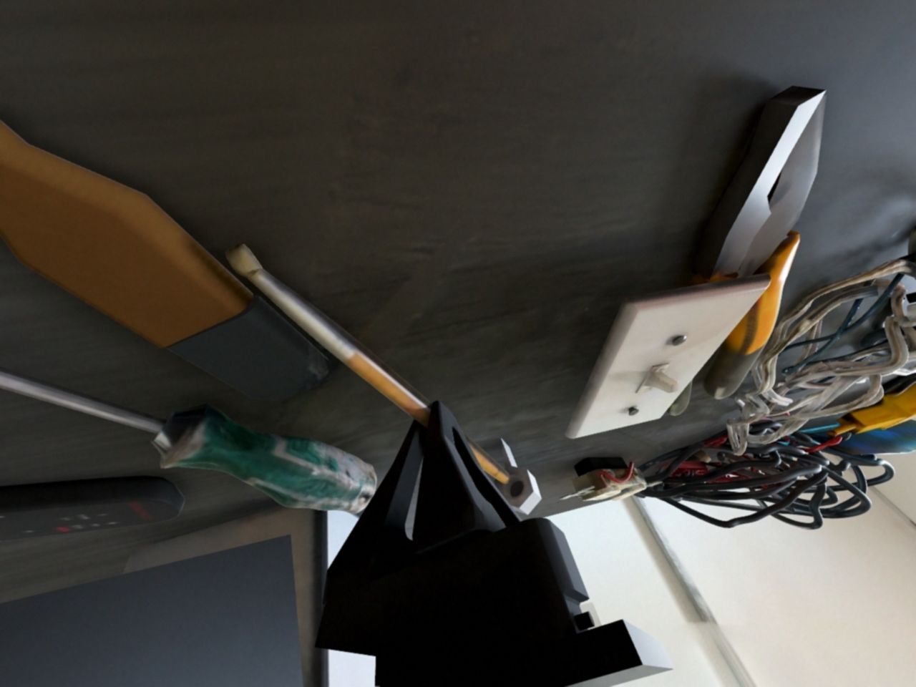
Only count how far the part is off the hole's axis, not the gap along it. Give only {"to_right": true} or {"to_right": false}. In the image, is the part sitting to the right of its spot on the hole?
{"to_right": false}

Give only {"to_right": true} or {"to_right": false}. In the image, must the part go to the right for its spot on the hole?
{"to_right": true}

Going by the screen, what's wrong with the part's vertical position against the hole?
It's high

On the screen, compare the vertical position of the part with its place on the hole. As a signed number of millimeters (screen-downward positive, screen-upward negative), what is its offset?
-4 mm

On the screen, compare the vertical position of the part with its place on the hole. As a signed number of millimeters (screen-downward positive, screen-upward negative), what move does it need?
+4 mm

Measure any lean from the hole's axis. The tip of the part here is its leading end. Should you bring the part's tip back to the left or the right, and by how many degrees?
The left, 5°

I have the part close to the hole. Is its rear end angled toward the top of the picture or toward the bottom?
Top

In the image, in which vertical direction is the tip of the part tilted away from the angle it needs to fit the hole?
Down
